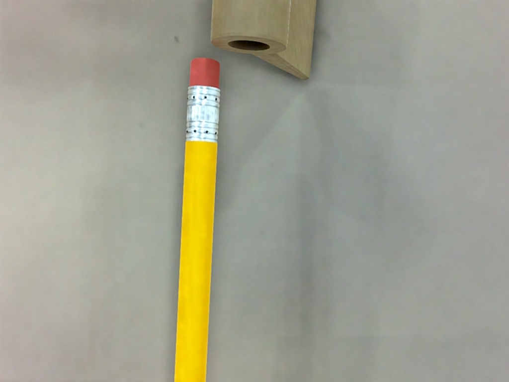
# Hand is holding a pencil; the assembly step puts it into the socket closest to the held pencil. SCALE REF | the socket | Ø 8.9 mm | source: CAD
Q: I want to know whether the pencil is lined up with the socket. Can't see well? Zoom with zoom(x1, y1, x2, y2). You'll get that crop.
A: zoom(110, 10, 310, 210)
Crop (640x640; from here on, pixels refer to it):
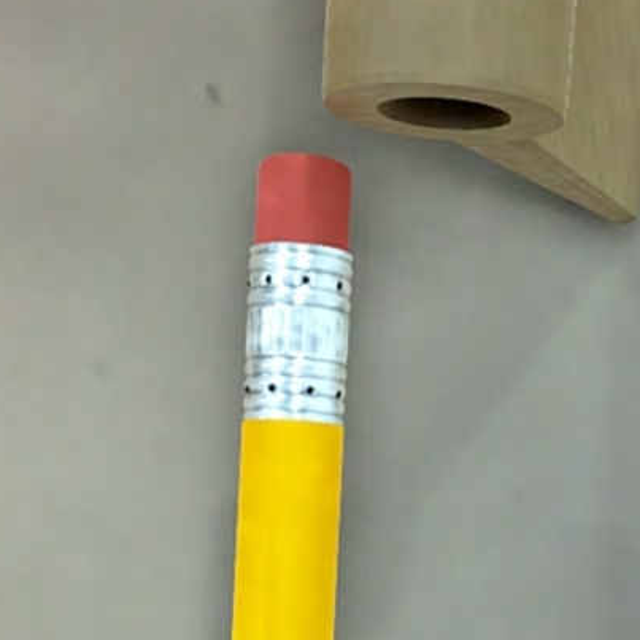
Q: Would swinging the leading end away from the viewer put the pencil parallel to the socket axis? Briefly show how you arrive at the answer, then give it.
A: Leading end at [305, 164]
30 mm back along its center line: [285, 585]
If it were straight, that would be at [283, 582]
The difference has a component of 5.1 px toward the viewer
At about 1.99 px/mm, that's 5.1 / 1.99 = 2.6 mm
Its back end leans asin(2.6 / 30) = 5° that way, so its leading end points away from the viewer
Final answer: no
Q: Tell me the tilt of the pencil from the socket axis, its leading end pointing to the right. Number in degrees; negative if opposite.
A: -1
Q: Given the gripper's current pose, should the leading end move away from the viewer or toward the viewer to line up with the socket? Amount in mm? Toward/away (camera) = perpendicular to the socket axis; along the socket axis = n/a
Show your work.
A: Leading end at [305, 164], socket at [444, 114]
Gap along the axis ≈ 2.5 mm
Pushed straight in, it lands at [307, 128]
Its miss has a component of 26.2 px away from the viewer
Scale that way ≈ 3.21 px/mm
Offset = 26.2 / 3.21 = 8.2 mm
Final answer: toward, 8.2 mm
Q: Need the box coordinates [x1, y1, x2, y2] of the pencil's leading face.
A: [258, 150, 352, 176]
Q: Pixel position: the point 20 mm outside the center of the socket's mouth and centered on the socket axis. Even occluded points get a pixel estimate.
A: [423, 422]
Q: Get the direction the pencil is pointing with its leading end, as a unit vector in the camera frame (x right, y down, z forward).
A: [0.05, -1.00, -0.04]
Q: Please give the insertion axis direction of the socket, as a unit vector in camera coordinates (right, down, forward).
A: [0.07, -0.99, -0.13]
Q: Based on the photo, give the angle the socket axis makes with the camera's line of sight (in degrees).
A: 78°
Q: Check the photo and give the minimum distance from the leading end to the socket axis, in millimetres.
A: 12.3 mm
